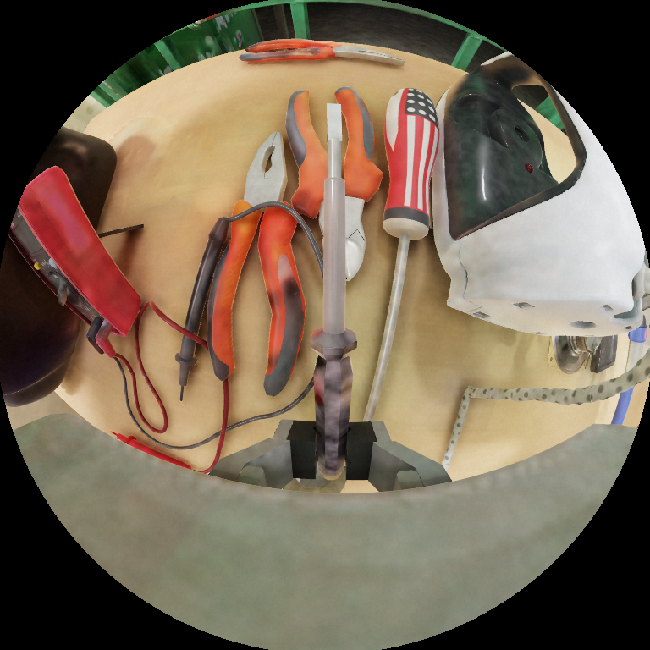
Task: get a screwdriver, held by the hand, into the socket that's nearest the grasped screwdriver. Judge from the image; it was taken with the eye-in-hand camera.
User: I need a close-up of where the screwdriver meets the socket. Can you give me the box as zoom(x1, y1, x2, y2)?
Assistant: zoom(280, 410, 390, 520)
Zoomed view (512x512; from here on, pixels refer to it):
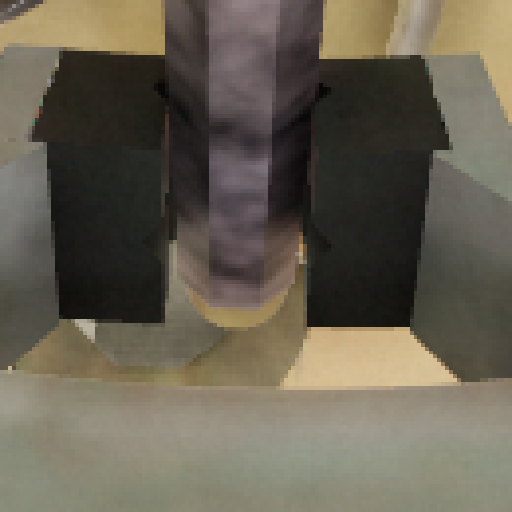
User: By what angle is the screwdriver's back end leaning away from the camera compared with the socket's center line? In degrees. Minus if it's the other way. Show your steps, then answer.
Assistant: Leading end at [237, 289]
30 mm back along its center line: [241, 123]
If it were straight, that would be at [239, 141]
The difference has a component of 17.4 px further from the camera
At about 10.1 px/mm, that's 17.4 / 10.1 = 1.7 mm
Its back end leans asin(1.7 / 30) = 3° that way, so its leading end points nearer to the camera
Final answer: +3
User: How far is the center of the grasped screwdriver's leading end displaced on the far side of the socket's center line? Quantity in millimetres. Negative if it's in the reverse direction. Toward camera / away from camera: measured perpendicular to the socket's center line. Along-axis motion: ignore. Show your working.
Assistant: Leading end at [237, 289], socket at [153, 299]
Gap along the axis ≈ 4.6 mm
Pushed straight in, it lands at [236, 306]
Its miss has a component of 11.8 px nearer to the camera
Scale that way ≈ 8.17 px/mm
Offset = 11.8 / 8.17 = 1.4 mm
Final answer: -1.4
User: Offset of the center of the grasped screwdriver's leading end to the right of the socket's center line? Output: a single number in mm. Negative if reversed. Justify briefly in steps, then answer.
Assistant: Leading end at [237, 289], socket at [153, 299]
Gap along the axis ≈ 4.6 mm
Pushed straight in, it lands at [236, 306]
Its miss has a component of 82.5 px to the right
Scale that way ≈ 9.59 px/mm
Offset = 82.5 / 9.59 = 8.6 mm
Final answer: +8.6
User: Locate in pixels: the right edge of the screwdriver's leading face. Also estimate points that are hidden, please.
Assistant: [286, 286]
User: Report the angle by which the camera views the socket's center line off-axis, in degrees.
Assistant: 24°
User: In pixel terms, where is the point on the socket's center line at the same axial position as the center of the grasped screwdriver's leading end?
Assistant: [151, 282]
